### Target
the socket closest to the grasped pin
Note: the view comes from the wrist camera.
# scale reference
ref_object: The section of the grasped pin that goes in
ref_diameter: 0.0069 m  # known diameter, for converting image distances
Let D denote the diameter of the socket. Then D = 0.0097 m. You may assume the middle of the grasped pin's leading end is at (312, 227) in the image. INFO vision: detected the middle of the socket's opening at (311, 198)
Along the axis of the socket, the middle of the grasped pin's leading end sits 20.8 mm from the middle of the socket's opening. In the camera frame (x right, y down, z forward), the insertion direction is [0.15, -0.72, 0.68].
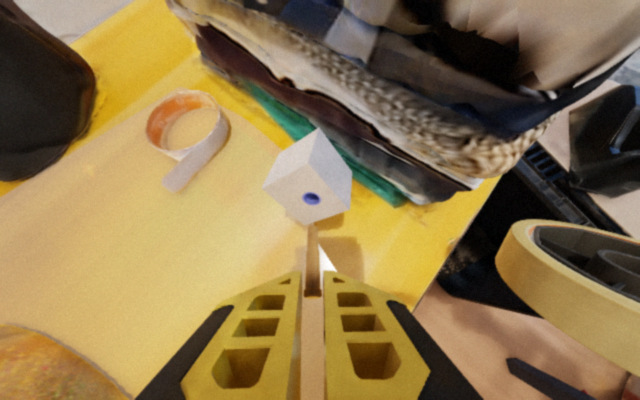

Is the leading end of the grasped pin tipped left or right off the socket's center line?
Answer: Left

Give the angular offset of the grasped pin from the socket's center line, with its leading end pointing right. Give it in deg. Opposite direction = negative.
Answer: -11

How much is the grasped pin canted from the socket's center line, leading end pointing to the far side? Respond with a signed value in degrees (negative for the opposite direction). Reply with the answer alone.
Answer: -8

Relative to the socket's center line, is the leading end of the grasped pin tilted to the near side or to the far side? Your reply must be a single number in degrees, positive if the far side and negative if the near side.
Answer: -8

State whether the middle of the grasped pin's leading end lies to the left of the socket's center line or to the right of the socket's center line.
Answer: Right

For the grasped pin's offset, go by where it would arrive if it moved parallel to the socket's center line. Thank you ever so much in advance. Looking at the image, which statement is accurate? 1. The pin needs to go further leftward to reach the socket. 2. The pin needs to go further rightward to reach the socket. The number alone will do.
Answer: 1

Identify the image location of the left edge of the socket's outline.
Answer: (303, 197)

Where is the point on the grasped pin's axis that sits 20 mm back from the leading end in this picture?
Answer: (312, 264)

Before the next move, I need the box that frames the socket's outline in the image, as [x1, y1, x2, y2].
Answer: [303, 193, 319, 204]

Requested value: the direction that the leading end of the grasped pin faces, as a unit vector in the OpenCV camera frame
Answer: [-0.02, -0.84, 0.55]

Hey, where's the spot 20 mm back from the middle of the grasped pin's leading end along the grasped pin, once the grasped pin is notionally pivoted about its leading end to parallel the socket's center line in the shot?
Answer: (305, 261)

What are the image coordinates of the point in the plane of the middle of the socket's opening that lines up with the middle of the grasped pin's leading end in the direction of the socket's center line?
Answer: (318, 200)
